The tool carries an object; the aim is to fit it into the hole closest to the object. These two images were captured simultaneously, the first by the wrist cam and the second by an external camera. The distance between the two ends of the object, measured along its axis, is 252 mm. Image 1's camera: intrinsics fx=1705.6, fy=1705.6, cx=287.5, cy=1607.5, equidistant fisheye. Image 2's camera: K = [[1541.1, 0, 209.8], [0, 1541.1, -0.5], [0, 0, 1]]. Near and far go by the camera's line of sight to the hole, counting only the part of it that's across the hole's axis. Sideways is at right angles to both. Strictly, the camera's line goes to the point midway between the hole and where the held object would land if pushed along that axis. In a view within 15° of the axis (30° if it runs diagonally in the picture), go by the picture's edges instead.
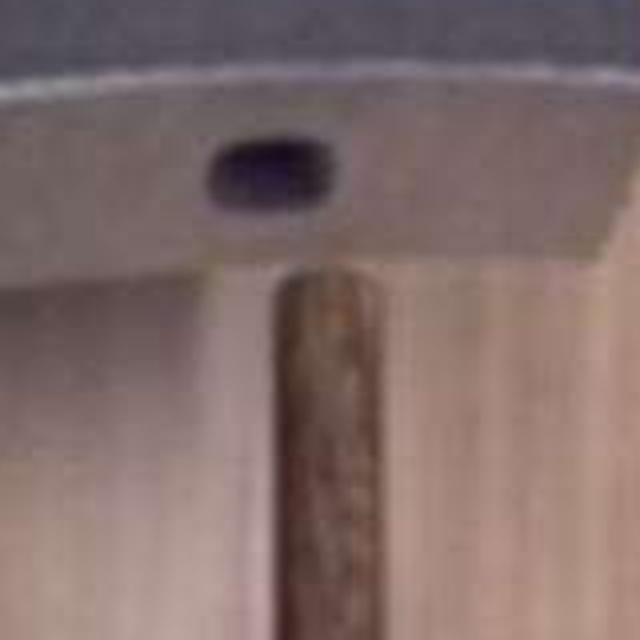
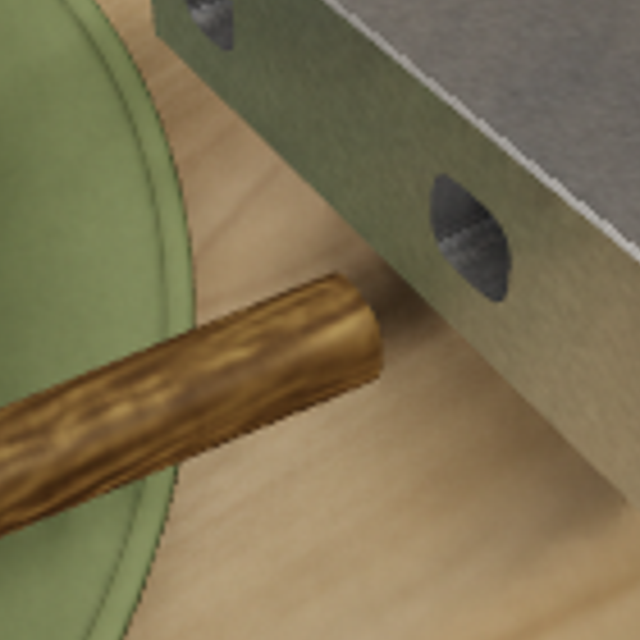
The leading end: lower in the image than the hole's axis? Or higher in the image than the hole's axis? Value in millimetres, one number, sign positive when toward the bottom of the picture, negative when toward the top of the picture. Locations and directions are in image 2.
+1.7

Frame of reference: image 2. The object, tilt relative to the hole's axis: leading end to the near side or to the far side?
Near side

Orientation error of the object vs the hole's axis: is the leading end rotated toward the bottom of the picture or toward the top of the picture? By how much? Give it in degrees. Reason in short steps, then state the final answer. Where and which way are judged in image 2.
Leading end at [362, 322]
20 mm back along its center line: [105, 428]
If it were straight, that would be at [121, 453]
The difference has a component of 29.7 px toward the top of the picture
At about 15.14 px/mm, that's 29.7 / 15.14 = 2.0 mm
Its tail end leans asin(2.0 / 20) = 6° that way, so its leading end points toward the bottom of the picture
So: 6 deg down

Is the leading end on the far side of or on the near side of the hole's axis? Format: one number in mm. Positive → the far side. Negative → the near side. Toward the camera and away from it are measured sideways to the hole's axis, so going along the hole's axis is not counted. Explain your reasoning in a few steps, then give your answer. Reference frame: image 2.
Image 2: leading end at [362, 322], hole at [469, 238]
Image 1: leading end at [326, 293], hole at [271, 176]
Let g be the gap along the axis, d the offset away from image 2's camera, and s the offset downward in image 2
s ≈ 1.7 mm
In image 2 it looks 9.7 mm out along the axis: 0.88 g + 0.47 d = 9.7
In image 1 it looks 2.3 mm across the axis (right is positive): -0.71 d + 0.7 s = 2.3
Solving: g = 11.9 mm, d = -1.6 mm
So: -1.6
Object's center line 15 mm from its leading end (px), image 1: [327, 466]
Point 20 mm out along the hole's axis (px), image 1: [307, 389]
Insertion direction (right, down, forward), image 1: [-0.12, -0.98, -0.14]
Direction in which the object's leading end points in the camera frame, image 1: [0.00, -0.99, -0.13]
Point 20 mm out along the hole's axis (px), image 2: [250, 356]
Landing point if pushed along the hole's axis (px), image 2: [489, 253]
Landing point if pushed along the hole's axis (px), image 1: [305, 172]
